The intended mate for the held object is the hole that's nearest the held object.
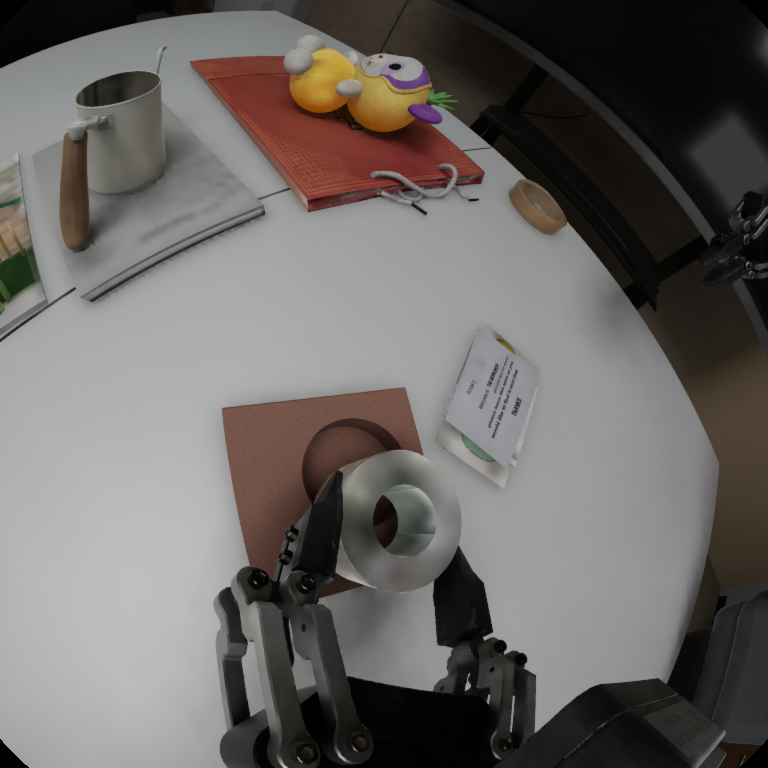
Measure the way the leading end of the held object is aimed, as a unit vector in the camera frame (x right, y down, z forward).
[-0.49, 0.33, 0.80]

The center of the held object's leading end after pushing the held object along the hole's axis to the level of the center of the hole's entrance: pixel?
[355, 522]

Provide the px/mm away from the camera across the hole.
1.6

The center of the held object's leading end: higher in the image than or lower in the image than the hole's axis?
Lower

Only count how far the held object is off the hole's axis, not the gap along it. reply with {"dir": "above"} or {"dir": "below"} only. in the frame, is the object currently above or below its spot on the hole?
{"dir": "below"}

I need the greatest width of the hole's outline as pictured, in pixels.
112 px

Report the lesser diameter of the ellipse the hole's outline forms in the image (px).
105 px

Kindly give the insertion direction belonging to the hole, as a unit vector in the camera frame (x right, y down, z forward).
[-0.39, 0.36, 0.85]

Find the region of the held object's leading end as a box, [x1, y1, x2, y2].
[311, 461, 422, 582]

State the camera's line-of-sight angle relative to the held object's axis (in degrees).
28°

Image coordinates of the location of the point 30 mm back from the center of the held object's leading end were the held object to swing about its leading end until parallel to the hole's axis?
[395, 521]

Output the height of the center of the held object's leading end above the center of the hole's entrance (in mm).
24.2 mm

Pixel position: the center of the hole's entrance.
[358, 472]

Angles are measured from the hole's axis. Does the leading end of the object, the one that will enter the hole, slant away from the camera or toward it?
toward

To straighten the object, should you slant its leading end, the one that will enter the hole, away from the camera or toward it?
away

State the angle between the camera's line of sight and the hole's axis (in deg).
20°

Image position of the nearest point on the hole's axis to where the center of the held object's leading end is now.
[373, 466]

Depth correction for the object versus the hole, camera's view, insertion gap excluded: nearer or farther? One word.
farther

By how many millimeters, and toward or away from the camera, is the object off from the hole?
8.4 mm toward the camera.
